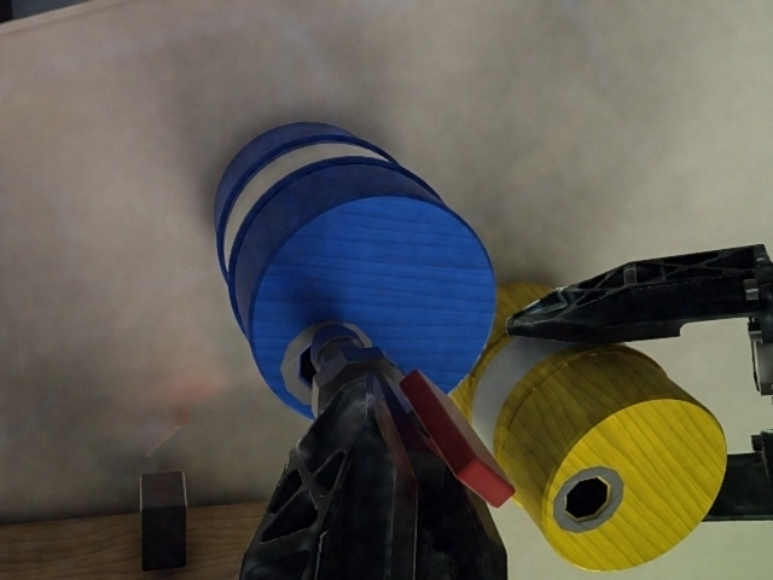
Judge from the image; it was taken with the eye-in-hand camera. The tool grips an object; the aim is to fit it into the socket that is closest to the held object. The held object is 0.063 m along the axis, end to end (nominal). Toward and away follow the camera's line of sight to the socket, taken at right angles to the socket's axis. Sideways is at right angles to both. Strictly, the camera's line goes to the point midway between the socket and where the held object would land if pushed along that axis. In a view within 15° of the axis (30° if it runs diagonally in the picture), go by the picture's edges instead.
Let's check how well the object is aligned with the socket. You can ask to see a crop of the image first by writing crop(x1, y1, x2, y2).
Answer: crop(210, 240, 430, 460)
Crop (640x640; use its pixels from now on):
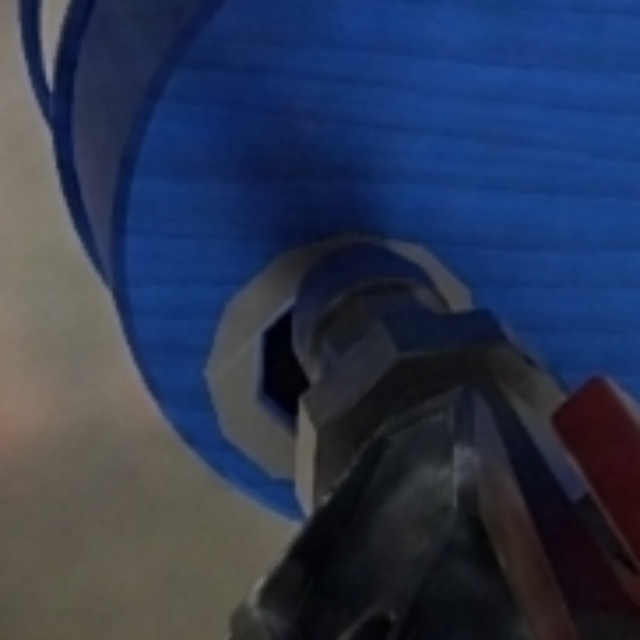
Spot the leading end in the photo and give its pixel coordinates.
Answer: [353, 295]
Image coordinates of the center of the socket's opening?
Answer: [346, 362]
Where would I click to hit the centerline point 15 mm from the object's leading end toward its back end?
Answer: [409, 397]
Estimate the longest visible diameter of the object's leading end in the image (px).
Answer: 133 px
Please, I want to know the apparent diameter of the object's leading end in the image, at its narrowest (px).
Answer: 109 px
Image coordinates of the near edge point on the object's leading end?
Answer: [328, 245]
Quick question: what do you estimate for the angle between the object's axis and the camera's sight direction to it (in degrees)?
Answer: 34 degrees
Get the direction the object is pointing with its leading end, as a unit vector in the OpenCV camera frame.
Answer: [-0.33, -0.44, 0.84]
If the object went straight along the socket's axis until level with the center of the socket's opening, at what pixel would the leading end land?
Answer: [347, 284]
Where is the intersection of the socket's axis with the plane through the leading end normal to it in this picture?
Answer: [352, 375]
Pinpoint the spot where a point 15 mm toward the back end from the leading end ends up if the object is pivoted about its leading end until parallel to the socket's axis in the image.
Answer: [398, 382]
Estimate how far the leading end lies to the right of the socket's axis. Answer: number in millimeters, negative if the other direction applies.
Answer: 2.9
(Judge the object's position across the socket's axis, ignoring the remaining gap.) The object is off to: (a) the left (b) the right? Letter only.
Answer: b
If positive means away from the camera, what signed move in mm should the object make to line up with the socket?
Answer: +6.3 mm
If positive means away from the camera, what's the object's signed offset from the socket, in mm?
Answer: -6.3 mm
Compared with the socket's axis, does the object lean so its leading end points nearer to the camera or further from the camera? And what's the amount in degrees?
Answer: nearer, 6 degrees
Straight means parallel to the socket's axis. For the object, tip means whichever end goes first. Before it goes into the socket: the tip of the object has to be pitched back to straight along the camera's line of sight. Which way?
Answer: Away from the lens
